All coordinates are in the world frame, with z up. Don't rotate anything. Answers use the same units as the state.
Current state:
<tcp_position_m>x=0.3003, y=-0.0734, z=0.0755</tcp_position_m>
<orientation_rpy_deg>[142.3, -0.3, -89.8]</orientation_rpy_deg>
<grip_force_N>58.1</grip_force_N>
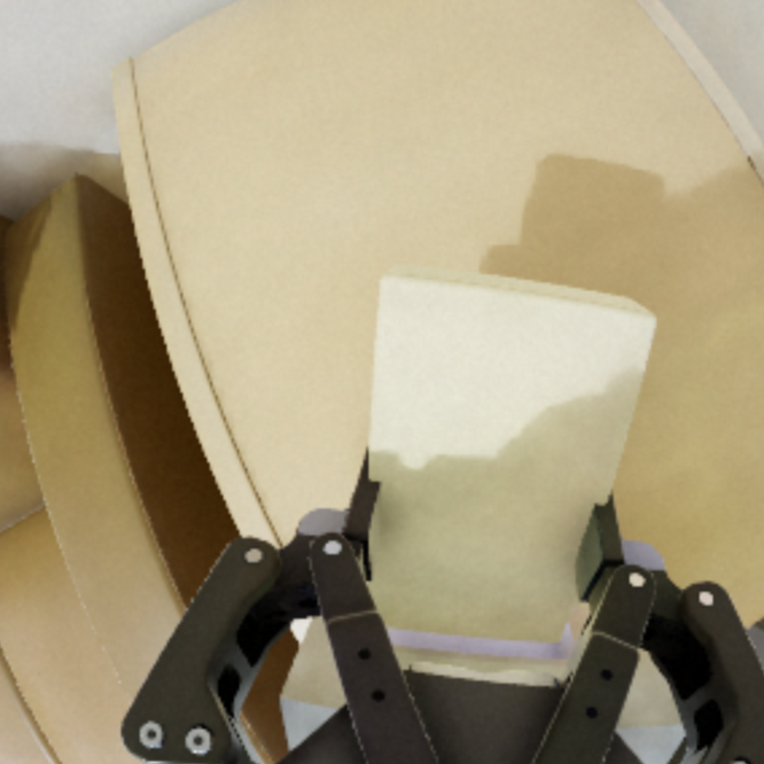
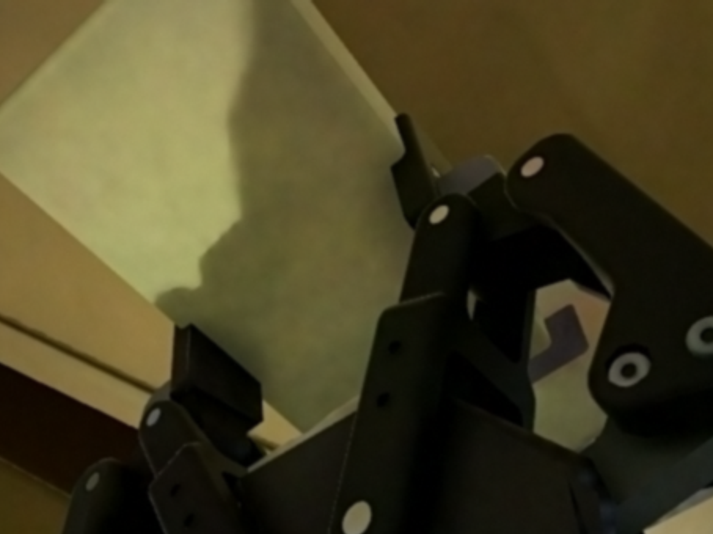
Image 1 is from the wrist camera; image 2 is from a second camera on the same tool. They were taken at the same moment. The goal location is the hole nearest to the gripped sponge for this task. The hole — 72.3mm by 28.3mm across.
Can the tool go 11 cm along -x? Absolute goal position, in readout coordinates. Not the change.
x=0.1903, y=-0.0734, z=0.0755
